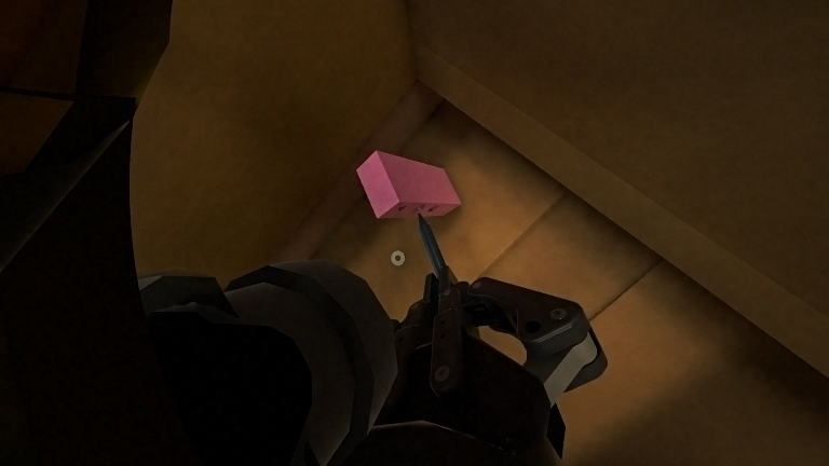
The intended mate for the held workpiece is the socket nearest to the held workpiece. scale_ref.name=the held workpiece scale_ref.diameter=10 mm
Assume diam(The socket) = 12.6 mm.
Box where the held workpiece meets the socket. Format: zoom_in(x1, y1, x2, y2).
zoom_in(380, 180, 490, 290)
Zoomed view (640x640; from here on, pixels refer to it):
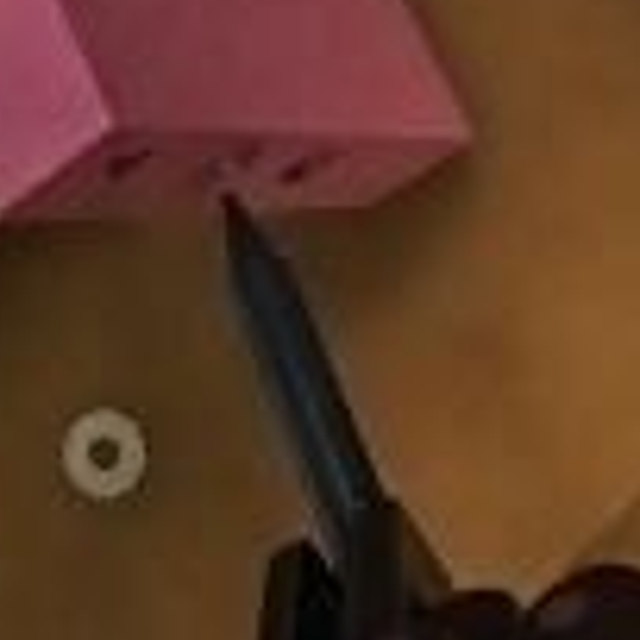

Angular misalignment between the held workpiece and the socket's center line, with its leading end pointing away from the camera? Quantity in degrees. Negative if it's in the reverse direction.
13

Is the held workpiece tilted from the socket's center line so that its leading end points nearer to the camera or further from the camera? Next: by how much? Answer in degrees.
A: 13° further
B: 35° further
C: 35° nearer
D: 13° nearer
A
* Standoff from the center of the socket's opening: 5 mm
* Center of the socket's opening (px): (225, 166)
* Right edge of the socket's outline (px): (262, 148)
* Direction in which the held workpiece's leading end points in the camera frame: [-0.32, -0.85, 0.41]
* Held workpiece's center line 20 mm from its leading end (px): (271, 307)
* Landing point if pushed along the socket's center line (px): (212, 163)

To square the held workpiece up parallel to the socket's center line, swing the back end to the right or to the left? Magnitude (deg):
3° right
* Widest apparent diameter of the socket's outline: 82 px
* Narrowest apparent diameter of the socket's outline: 23 px

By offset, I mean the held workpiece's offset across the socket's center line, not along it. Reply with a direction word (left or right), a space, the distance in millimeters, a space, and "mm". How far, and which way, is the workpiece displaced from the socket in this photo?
left 2 mm

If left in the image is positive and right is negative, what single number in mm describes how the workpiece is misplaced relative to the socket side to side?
+2 mm

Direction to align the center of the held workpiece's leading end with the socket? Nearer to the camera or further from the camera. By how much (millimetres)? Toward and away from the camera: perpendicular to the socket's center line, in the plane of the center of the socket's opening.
Can't tell exactly from this view: somewhere between 2 mm further and 17 mm further. A closer look or another angle would help.
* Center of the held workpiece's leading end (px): (226, 194)
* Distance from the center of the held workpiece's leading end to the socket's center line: 4 mm
